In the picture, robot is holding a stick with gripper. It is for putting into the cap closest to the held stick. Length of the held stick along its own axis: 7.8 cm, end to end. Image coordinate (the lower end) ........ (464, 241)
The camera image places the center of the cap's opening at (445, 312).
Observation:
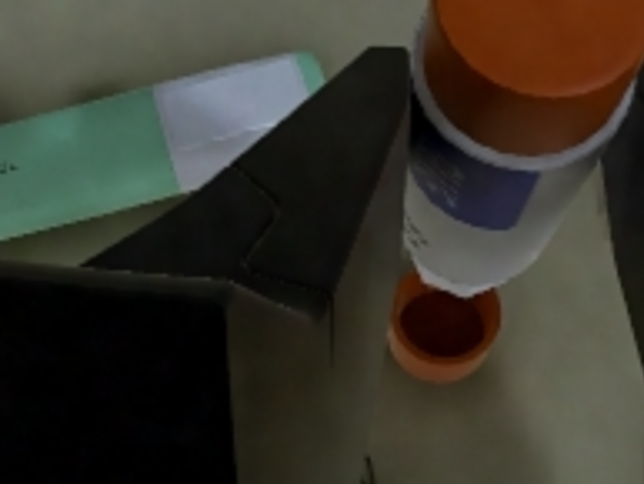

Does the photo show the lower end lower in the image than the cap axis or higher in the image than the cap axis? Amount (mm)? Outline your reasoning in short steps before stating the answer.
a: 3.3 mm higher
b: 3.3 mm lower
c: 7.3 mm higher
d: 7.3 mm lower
Lower end at (464, 241), cap at (445, 312)
Gap along the axis ≈ 54.5 mm
Pushed straight in, it lands at (439, 328)
Its miss has a component of 16.2 px down in the image
Scale that way ≈ 4.97 px/mm
Offset = 16.2 / 4.97 = 3.3 mm
Answer: b

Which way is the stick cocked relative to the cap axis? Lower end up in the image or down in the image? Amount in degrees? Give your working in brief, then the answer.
Lower end at (464, 241)
50 mm back along its center line: (506, 119)
If it were straight, that would be at (505, 89)
The difference has a component of 29.5 px down in the image
At about 8.82 px/mm, that's 29.5 / 8.82 = 3.3 mm
Its back end leans asin(3.3 / 50) = 4° that way, so its lower end points up in the image
Answer: up, 4 deg

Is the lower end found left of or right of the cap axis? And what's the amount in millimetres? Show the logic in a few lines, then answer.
Lower end at (464, 241), cap at (445, 312)
Gap along the axis ≈ 54.5 mm
Pushed straight in, it lands at (439, 328)
Its miss has a component of 6.7 px left
Scale that way ≈ 5.23 px/mm
Offset = 6.7 / 5.23 = 1.3 mm
Answer: left, 1.3 mm

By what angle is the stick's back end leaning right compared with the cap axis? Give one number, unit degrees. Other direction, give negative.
0

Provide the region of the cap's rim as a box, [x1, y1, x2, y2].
[397, 267, 493, 358]

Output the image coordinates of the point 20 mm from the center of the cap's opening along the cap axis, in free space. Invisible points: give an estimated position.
(454, 284)

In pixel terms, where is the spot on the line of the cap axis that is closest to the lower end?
(472, 220)

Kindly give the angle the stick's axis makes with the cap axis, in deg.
4 deg
